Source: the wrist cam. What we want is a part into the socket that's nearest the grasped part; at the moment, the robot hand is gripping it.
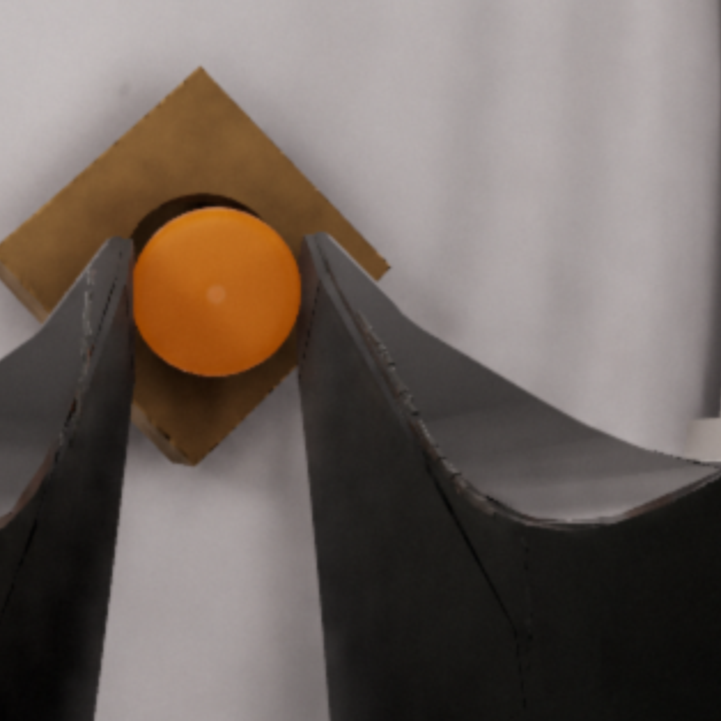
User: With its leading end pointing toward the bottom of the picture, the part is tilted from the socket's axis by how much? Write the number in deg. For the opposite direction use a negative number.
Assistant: -4
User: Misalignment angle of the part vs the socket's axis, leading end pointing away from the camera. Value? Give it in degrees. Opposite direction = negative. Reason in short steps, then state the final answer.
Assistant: Leading end at (214, 287)
10 mm back along its center line: (215, 293)
If it were straight, that would be at (235, 279)
The difference has a component of 22.1 px nearer to the camera
At about 7.96 px/mm, that's 22.1 / 7.96 = 2.8 mm
Its rear end leans asin(2.8 / 10) = 16° that way, so its leading end points further from the camera
Answer: 16
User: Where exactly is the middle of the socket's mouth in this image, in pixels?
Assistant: (204, 277)
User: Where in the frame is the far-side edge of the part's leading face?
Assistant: (290, 257)
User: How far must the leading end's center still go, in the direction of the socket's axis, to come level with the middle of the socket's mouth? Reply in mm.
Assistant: 4.5 mm
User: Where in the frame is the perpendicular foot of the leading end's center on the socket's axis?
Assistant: (213, 273)
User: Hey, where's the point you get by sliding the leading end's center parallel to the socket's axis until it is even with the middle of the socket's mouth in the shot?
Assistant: (206, 290)
